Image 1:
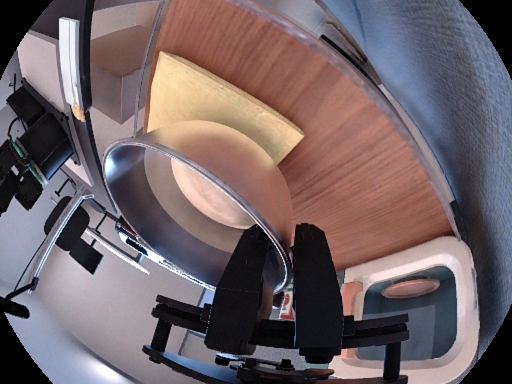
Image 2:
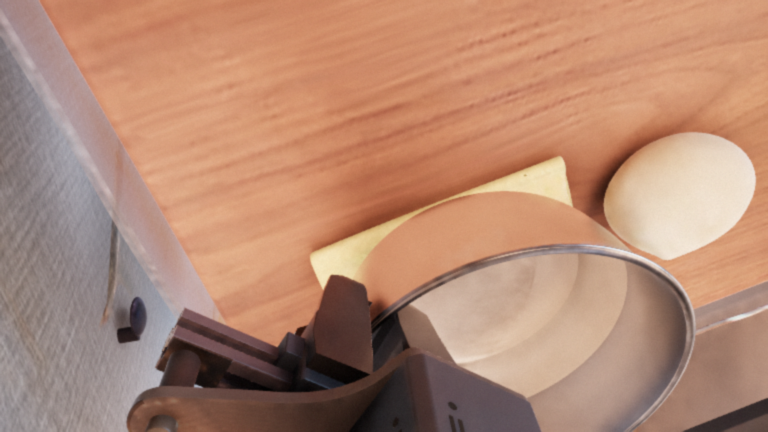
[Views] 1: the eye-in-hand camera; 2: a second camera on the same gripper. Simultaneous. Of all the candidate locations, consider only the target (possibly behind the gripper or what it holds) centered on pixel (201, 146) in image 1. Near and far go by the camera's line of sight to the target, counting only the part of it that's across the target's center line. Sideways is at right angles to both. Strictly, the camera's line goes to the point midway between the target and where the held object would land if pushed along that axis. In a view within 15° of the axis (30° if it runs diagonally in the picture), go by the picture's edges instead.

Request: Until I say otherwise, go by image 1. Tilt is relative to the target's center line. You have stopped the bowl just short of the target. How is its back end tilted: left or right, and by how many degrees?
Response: Left, 7°

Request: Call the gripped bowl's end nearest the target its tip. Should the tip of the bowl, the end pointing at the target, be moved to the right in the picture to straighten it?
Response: No

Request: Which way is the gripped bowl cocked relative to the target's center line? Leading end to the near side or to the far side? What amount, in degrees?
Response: Far side, 4°

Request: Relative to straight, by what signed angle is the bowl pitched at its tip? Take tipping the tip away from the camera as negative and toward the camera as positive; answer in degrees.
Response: -4°

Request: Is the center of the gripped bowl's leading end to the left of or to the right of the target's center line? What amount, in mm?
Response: Right, 26.5 mm

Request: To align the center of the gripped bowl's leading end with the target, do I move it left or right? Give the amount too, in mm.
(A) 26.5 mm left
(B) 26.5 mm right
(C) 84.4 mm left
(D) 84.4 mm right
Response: A

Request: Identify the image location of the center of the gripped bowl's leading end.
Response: [220, 185]

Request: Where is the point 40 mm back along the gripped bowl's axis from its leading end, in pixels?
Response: [187, 229]

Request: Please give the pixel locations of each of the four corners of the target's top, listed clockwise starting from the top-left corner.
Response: [157, 50], [306, 135], [233, 209], [144, 156]

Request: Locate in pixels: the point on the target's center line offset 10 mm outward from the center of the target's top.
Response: [194, 155]

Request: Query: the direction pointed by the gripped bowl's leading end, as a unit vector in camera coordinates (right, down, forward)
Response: [0.35, -0.64, 0.69]

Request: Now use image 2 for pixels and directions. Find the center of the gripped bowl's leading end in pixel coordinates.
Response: [470, 287]

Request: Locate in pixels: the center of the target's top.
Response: [468, 307]

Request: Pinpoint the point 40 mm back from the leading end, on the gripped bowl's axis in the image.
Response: [504, 371]

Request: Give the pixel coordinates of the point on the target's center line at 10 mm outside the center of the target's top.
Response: [476, 322]

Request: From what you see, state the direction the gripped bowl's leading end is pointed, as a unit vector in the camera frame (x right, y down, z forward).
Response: [-0.17, -0.59, 0.79]

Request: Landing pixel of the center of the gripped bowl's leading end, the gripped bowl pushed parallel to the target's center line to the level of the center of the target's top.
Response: [454, 259]

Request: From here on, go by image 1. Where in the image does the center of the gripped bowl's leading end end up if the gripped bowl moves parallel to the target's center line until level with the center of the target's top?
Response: [231, 165]

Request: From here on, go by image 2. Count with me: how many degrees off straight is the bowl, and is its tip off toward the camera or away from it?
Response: 6 degrees, toward the camera.

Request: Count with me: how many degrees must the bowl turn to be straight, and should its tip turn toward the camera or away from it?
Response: 6 degrees, away from the camera.

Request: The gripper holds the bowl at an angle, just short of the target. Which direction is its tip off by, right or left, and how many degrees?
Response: Right, 6 degrees

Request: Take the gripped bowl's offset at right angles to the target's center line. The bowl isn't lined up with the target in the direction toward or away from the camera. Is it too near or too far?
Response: Too near

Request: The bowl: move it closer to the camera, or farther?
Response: Farther
